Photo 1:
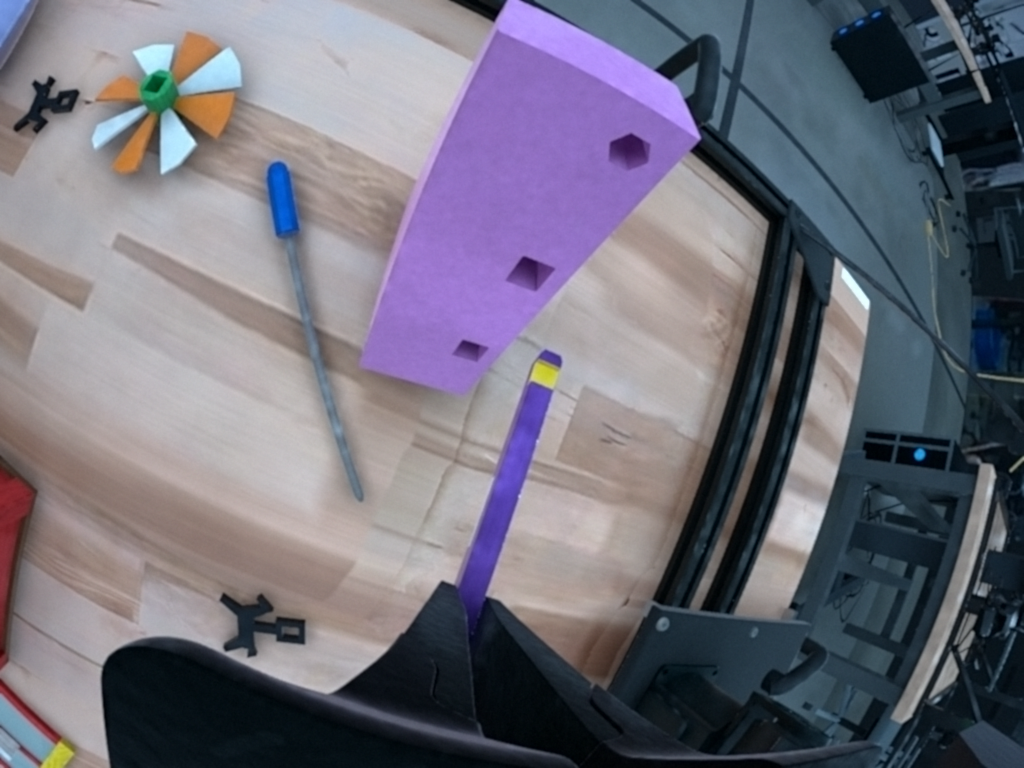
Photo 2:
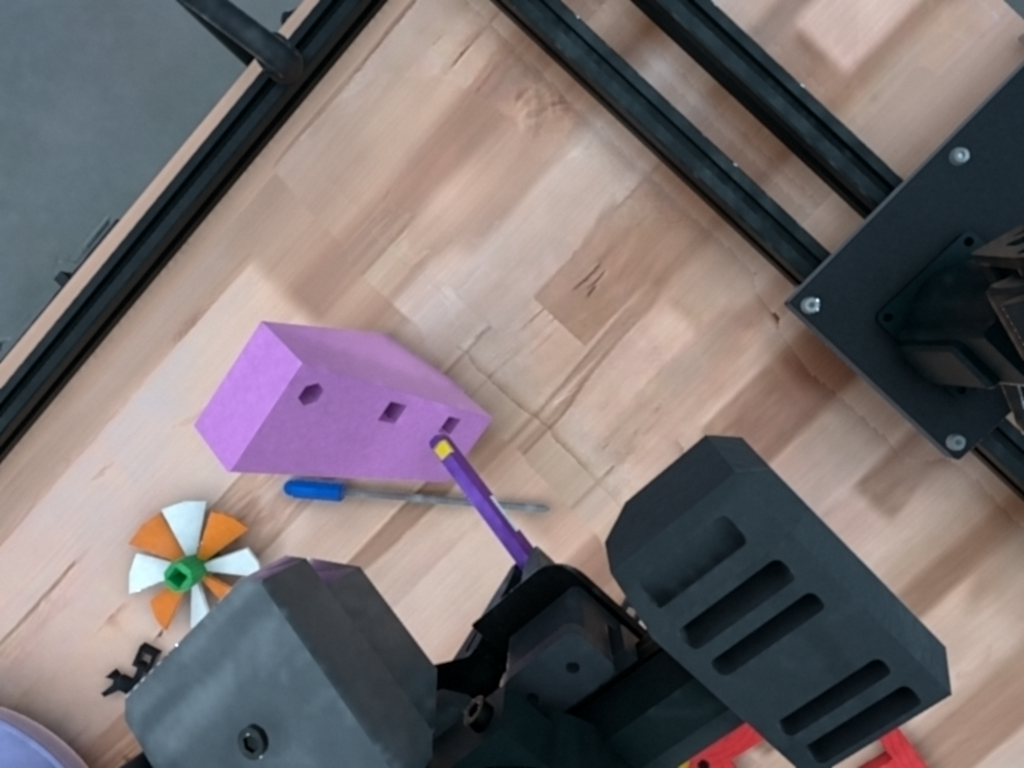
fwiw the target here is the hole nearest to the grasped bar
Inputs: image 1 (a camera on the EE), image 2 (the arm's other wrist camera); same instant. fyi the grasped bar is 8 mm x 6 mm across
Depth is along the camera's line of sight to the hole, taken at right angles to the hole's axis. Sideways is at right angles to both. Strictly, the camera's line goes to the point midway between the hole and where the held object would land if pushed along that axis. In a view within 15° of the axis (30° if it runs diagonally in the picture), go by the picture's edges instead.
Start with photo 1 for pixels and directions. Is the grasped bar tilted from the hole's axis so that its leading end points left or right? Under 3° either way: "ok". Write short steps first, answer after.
Leading end at [549, 357]
50 mm back along its center line: [483, 549]
If it were straight, that would be at [537, 559]
The difference has a component of 55.0 px left
At about 4.68 px/mm, that's 55.0 / 4.68 = 11.8 mm
Its back end leans asin(11.8 / 50) = 14° that way, so its leading end points right
Answer: right
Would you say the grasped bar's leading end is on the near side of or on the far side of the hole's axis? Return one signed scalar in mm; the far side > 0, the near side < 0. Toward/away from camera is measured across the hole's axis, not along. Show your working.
Photo 1: leading end at [549, 357], hole at [529, 274]
Photo 2: leading end at [436, 437], hole at [392, 412]
Let g be the gap along the axis, d the offset away from photo 1's camera, and s the offset to the right in photo 1
s ≈ 6.4 mm
In photo 1 it looks 20.4 mm out along the axis: 0.74 g + 0.67 d - 0.02 s = 20.4
In photo 2 it looks -5.2 mm across the axis (down is positive): -0.71 d - 0.71 s = -5.2
Solving: g = 26.9 mm, d = 0.9 mm
Answer: 0.9
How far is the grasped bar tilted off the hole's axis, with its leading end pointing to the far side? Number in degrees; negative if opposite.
-1
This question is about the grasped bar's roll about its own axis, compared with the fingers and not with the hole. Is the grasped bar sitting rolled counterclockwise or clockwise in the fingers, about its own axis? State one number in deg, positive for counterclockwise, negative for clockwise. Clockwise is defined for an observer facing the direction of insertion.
6
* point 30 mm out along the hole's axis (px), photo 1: [522, 364]
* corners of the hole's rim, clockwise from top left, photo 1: [523, 255], [556, 268], [535, 292], [504, 280]
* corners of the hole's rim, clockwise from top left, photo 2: [390, 401], [407, 405], [394, 423], [377, 420]
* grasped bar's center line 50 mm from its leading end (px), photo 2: [509, 535]
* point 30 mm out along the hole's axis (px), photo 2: [435, 454]
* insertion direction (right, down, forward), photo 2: [-0.70, -0.56, 0.45]
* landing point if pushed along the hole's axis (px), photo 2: [397, 400]
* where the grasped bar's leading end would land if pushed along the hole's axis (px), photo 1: [552, 277]
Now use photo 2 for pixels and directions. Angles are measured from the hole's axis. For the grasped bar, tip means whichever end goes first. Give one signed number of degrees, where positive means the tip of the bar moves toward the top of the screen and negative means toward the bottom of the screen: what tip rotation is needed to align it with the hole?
-9
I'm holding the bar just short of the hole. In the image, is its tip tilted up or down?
Up
